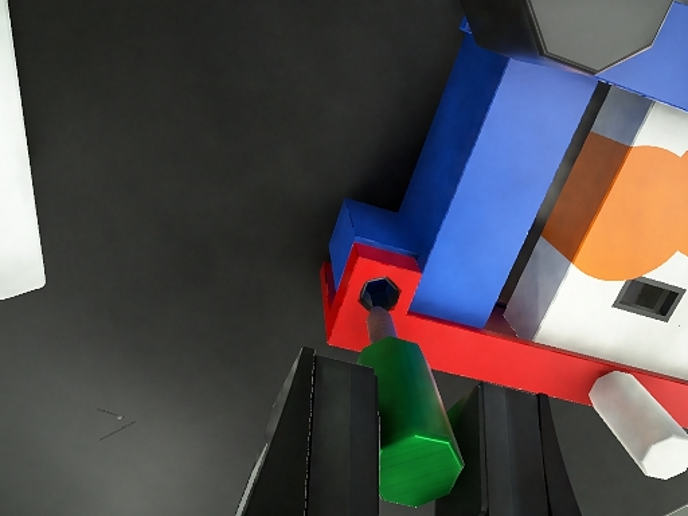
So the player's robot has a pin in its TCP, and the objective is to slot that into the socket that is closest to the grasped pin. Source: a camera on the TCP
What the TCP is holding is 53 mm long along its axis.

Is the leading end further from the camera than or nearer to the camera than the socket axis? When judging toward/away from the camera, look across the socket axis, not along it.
Further

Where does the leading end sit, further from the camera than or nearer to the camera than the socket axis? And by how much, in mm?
3 mm further

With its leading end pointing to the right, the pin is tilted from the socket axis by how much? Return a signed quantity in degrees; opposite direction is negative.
1

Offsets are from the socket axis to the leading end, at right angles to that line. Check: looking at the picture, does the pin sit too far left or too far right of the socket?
Too far left
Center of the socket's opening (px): (379, 295)
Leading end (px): (377, 311)
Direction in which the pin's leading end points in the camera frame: [-0.06, -0.38, 0.92]
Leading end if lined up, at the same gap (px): (380, 298)
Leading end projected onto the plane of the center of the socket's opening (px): (376, 307)
